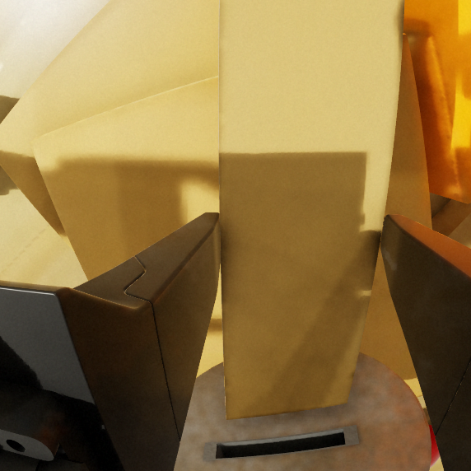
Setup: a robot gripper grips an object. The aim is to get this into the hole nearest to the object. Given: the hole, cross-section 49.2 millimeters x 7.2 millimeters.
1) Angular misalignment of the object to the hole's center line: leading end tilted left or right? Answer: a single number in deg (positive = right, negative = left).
-14.7
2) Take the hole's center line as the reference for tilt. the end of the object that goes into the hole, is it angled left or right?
left
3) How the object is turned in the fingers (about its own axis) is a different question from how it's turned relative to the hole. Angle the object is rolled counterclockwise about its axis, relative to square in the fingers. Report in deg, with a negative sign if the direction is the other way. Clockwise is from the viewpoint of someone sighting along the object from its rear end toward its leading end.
+9.6
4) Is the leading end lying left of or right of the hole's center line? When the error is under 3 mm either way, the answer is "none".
right
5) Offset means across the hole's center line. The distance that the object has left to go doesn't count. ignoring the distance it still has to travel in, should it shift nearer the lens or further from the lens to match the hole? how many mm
nearer the lens, 4.2 mm
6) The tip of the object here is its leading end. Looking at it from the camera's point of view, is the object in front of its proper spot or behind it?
behind
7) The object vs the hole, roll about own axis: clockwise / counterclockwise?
counterclockwise
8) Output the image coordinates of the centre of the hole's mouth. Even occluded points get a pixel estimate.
[279, 445]
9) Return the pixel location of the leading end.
[287, 411]
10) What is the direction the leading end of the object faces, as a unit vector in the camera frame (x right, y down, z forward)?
[-0.02, 0.92, 0.38]
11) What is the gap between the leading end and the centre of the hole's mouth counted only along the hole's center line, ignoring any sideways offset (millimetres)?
14.0 mm
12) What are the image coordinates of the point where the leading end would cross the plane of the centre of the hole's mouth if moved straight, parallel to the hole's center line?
[293, 431]
